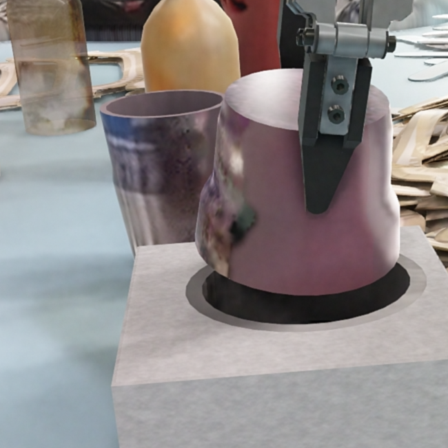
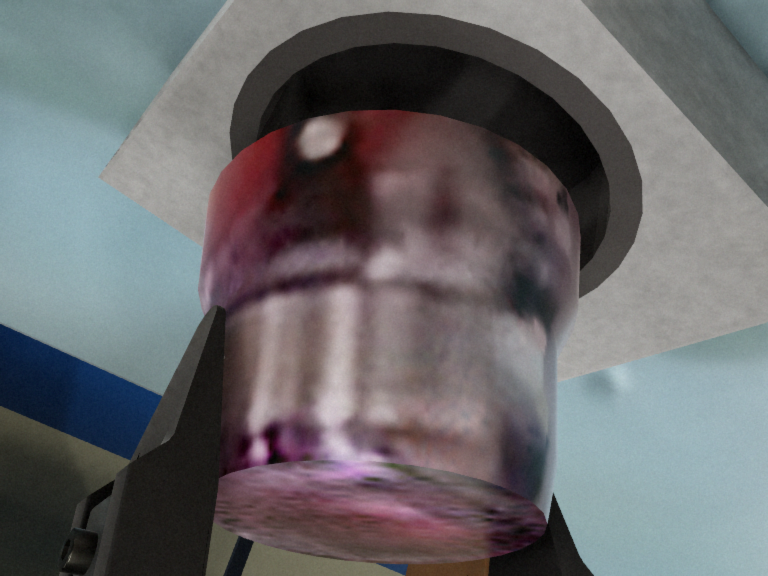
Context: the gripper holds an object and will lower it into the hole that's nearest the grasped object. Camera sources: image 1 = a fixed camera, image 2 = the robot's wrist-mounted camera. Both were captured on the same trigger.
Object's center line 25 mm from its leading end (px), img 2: [384, 346]
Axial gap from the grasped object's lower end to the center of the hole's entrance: 17 mm
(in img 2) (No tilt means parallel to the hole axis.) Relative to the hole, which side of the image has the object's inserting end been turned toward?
Left
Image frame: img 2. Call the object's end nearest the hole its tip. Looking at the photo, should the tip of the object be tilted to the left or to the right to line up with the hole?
To the right.
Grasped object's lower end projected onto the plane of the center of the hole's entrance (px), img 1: [299, 279]
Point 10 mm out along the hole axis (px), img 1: [304, 258]
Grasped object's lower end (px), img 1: [297, 240]
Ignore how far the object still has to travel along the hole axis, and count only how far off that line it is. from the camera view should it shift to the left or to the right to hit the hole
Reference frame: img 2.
to the right
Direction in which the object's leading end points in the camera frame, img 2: [0.06, -0.83, 0.56]
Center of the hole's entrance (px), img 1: [305, 281]
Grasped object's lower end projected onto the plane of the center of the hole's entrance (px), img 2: [409, 196]
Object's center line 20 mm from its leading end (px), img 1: [300, 196]
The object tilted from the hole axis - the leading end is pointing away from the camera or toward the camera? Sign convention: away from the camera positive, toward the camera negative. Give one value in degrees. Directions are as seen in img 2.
0
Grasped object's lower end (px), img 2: [391, 249]
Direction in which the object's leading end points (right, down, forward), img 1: [-0.05, 0.83, 0.55]
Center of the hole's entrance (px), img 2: [424, 200]
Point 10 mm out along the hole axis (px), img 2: [414, 230]
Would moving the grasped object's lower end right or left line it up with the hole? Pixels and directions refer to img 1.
Right
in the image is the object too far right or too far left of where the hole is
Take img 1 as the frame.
too far left
